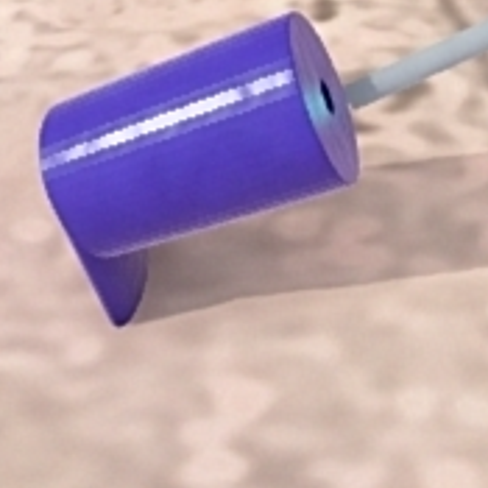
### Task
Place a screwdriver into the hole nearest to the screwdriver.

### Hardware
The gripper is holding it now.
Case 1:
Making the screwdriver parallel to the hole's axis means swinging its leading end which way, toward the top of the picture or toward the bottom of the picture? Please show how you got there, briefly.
Leading end at [350, 97]
20 mm back along its center line: [446, 54]
If it were straight, that would be at [451, 63]
The difference has a component of 10.6 px toward the top of the picture
At about 5.56 px/mm, that's 10.6 / 5.56 = 1.9 mm
Its rear end leans asin(1.9 / 20) = 5° that way, so its leading end points toward the bottom of the picture
So: Up

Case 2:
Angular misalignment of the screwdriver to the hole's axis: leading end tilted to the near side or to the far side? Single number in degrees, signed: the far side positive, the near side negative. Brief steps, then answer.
If it were straight, the screwdriver would be seen about 79° from end-on
It's seen about 74° from end-on
Its rear end leans 79 - 74 = 5° to the near side, so its leading end points to the far side
So: 5
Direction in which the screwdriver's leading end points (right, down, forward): [-0.79, 0.37, 0.49]
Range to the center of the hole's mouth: 14.5 cm
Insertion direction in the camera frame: [-0.86, 0.29, 0.41]
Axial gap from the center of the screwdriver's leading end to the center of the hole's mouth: 2.8 mm
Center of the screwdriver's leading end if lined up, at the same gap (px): [341, 92]
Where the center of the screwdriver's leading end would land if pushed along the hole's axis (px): [336, 102]
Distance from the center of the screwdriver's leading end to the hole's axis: 6.3 mm
